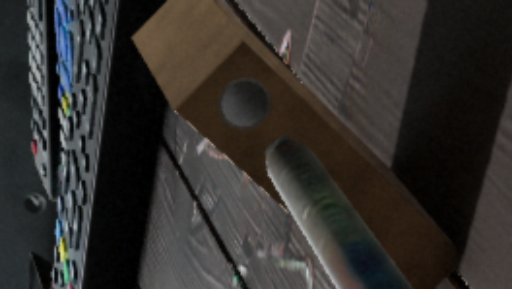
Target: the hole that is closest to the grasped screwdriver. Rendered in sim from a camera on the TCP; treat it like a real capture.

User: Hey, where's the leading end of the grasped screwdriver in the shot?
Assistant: (276, 142)
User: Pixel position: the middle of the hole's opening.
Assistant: (245, 104)
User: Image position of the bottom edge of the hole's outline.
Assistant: (247, 126)
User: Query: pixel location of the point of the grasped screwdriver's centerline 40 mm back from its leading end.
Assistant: (347, 250)
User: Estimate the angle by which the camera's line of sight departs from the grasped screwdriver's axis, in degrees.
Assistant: 17.4°
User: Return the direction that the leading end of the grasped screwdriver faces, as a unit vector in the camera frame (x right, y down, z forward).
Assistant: [-0.30, -0.42, 0.86]
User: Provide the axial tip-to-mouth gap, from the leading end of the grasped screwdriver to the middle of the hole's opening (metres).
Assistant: 0.0350 m
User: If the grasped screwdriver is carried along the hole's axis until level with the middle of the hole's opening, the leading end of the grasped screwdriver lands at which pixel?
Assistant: (211, 49)
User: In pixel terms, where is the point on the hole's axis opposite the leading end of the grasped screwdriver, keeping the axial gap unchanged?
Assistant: (313, 202)
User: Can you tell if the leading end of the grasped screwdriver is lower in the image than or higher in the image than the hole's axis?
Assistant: higher
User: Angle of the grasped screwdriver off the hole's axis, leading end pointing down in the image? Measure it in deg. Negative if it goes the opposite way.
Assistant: +7.1
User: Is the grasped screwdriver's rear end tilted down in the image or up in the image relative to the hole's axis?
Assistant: up
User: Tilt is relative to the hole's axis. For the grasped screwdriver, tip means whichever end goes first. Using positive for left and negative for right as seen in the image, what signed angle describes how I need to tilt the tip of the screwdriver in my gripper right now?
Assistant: 4.4°
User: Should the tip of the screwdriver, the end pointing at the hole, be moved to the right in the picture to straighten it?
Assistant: No
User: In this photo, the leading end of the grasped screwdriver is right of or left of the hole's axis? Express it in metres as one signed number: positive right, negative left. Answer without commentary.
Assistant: -0.0040
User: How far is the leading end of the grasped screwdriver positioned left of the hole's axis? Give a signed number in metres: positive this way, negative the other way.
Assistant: +0.0040
